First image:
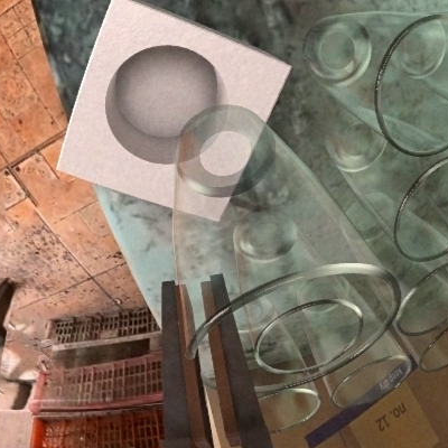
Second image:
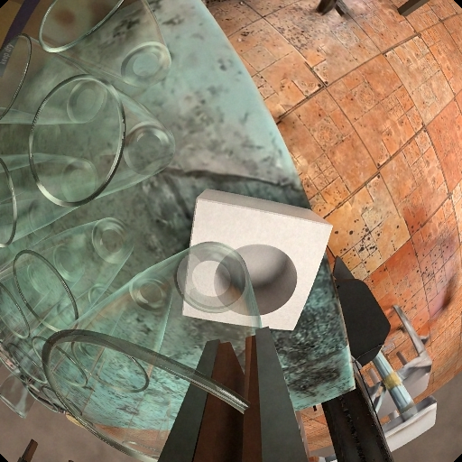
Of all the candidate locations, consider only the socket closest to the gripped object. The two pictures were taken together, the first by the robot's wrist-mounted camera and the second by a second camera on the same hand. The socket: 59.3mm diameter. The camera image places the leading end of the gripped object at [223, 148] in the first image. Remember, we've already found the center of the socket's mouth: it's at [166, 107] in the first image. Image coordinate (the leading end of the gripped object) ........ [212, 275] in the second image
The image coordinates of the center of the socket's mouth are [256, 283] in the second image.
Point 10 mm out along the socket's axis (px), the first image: [166, 113]
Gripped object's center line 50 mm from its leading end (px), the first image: [250, 215]
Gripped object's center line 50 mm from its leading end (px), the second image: [192, 317]
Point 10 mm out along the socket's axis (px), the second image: [257, 291]
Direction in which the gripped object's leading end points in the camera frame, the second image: [0.10, -0.18, 0.98]
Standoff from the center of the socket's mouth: 10.7 mm
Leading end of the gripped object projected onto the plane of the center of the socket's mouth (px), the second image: [214, 268]
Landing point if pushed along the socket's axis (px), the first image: [220, 140]
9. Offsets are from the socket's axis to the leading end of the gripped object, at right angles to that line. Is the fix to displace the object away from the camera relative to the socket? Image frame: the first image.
No
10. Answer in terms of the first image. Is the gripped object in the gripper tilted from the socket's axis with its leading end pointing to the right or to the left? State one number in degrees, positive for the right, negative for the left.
-1
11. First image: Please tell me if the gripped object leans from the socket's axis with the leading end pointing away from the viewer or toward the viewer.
Toward
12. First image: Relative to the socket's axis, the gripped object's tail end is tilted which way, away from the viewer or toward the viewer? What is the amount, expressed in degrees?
Away, 9°
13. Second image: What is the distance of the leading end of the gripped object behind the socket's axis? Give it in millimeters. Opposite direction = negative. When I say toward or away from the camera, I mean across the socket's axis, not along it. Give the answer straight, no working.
-12.4
